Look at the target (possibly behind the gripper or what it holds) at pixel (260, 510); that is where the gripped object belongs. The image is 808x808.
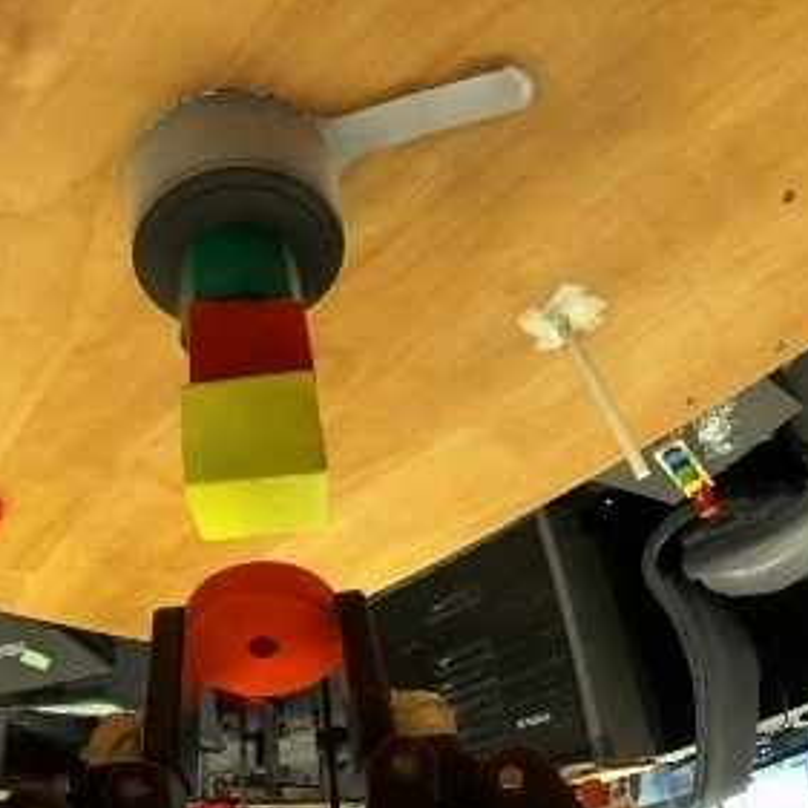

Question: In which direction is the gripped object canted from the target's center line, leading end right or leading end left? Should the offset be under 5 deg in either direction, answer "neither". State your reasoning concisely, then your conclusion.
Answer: Leading end at (262, 616)
10 mm back along its center line: (264, 648)
If it were straight, that would be at (265, 656)
The difference has a component of 0.8 px left
At about 4.47 px/mm, that's 0.8 / 4.47 = 0.2 mm
Its rear end leans asin(0.2 / 10) = 1° that way, so its leading end points right
Final answer: neither
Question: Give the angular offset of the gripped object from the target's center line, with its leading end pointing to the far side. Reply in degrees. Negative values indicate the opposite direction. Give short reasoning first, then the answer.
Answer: If it were straight, the gripped object would be seen about 68° from end-on
It's seen about 47° from end-on
Its rear end leans 68 - 47 = 21° to the near side, so its leading end points to the far side
Final answer: 21
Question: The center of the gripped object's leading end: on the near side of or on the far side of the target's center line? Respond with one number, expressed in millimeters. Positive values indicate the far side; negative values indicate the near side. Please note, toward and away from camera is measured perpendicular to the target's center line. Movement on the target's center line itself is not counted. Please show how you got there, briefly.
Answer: Leading end at (262, 616), target at (260, 510)
Gap along the axis ≈ 27.3 mm
Pushed straight on, it lands at (253, 515)
Its miss has a component of 4.5 px to the far side
Scale that way ≈ 2.06 px/mm
Offset = 4.5 / 2.06 = 2.2 mm
Final answer: 2.2
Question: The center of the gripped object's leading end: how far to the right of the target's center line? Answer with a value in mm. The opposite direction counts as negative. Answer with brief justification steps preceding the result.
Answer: Leading end at (262, 616), target at (260, 510)
Gap along the axis ≈ 27.3 mm
Pushed straight on, it lands at (253, 515)
Its miss has a component of 7.0 px left
Scale that way ≈ 4.0 px/mm
Offset = 7.0 / 4.0 = 1.8 mm
Final answer: -1.8
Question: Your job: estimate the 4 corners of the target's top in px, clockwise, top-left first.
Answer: (182, 487), (329, 471), (328, 530), (201, 543)
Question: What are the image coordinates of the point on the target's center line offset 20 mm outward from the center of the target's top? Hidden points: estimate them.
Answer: (266, 583)
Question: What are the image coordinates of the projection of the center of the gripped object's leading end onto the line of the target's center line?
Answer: (269, 611)
